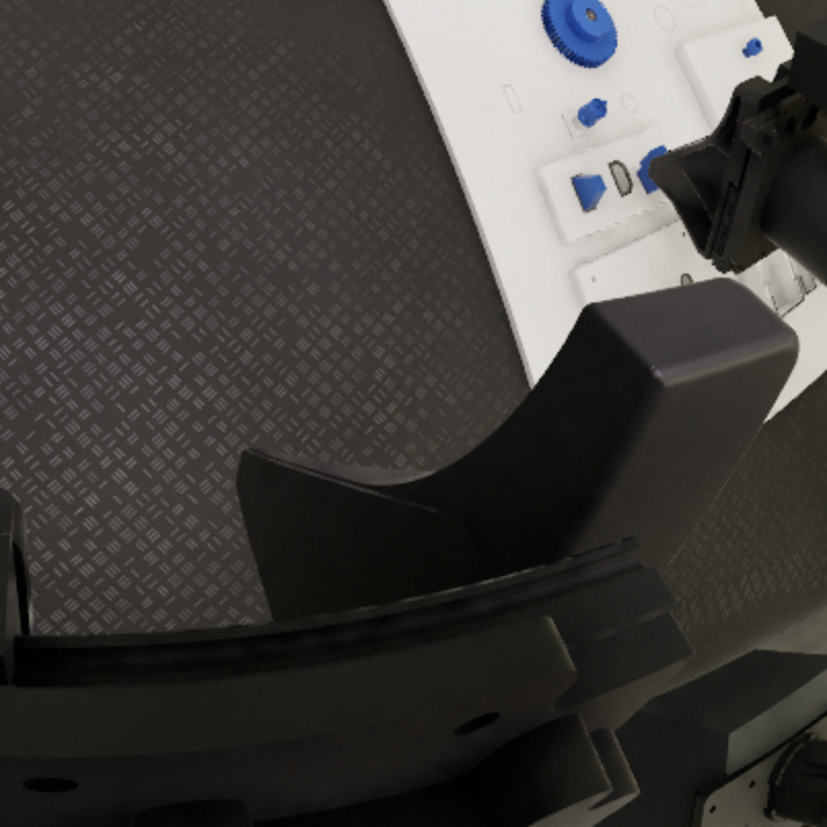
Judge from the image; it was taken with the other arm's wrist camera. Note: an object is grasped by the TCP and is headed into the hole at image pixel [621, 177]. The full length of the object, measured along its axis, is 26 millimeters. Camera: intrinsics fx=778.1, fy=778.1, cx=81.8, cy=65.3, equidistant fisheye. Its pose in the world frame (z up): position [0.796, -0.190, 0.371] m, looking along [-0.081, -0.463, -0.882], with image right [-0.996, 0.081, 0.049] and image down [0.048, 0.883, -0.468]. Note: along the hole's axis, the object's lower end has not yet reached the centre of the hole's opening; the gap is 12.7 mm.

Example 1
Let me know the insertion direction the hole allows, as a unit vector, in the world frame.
[0.00, 0.00, -1.00]
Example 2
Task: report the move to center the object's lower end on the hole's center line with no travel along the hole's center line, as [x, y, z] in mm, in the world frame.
[7.6, -8.9, 0.0]
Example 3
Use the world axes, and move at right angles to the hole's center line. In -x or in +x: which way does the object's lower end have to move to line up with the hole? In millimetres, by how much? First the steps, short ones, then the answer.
Move down in the image ≈ -10.5 mm, along [-0.24, 0.97, 0.00]
Move away from the camera ≈ -5.2 mm, along [-0.97, -0.24, 0.00]
x: -10.5 × -0.24 + -5.2 × -0.97 = 7.6 mm
So: 7.6 mm +x
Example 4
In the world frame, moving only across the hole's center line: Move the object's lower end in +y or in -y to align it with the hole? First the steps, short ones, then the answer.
Move down in the image ≈ -10.5 mm, along [-0.24, 0.97, 0.00]
Move away from the camera ≈ -5.2 mm, along [-0.97, -0.24, 0.00]
y: -10.5 × 0.97 + -5.2 × -0.24 = -8.9 mm
So: -y
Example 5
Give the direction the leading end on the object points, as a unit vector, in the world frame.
[-0.16, 0.13, -0.98]
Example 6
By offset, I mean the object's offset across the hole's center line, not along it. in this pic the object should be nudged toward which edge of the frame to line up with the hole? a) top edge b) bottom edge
a
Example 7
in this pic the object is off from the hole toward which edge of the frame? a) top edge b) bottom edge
b
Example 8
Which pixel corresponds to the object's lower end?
(645, 181)
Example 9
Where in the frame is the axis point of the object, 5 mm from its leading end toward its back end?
(649, 178)
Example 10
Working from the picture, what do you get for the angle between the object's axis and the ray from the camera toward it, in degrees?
41
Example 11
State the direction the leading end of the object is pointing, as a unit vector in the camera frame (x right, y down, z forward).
[0.12, 0.57, 0.82]
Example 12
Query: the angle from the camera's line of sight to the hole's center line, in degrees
46
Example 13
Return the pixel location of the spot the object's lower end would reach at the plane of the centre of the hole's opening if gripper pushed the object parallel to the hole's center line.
(633, 189)
